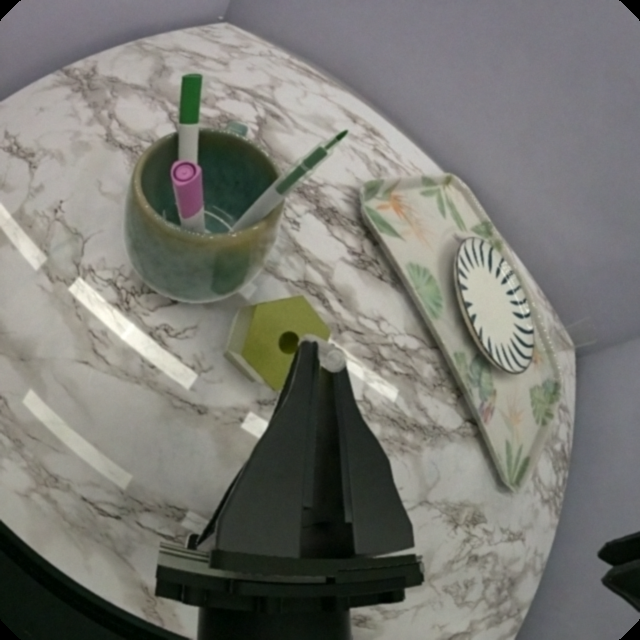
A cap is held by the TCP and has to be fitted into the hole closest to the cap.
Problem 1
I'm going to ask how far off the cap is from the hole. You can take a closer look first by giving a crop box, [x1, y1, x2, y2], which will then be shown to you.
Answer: [250, 280, 390, 420]
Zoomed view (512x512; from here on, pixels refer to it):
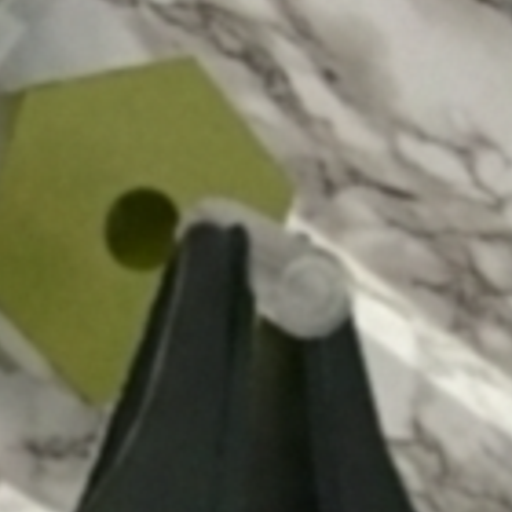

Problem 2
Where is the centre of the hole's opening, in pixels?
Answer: [143, 229]

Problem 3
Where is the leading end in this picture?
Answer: [214, 236]

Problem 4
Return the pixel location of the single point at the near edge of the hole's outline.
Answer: [104, 223]

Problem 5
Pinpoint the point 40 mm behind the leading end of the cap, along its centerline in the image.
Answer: [311, 292]

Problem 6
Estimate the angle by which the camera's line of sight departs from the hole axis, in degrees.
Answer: 24°

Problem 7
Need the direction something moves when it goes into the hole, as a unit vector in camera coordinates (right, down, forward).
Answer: [-0.50, 0.00, 0.87]

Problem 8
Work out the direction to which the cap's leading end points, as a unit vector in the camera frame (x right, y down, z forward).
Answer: [-0.27, -0.06, 0.96]

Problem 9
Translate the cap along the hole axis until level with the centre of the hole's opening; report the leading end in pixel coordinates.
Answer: [116, 221]

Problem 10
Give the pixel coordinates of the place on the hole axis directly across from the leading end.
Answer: [245, 245]

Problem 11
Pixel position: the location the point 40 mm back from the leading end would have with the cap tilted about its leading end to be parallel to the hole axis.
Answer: [398, 262]

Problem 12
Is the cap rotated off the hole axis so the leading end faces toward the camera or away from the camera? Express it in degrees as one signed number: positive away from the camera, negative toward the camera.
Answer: 13

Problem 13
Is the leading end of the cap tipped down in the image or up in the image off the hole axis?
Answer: up

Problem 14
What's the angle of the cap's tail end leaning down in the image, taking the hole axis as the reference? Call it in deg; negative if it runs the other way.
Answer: 6

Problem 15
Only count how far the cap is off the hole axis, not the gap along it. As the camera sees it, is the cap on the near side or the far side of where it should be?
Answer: the near side

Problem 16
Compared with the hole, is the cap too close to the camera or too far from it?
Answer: Too close
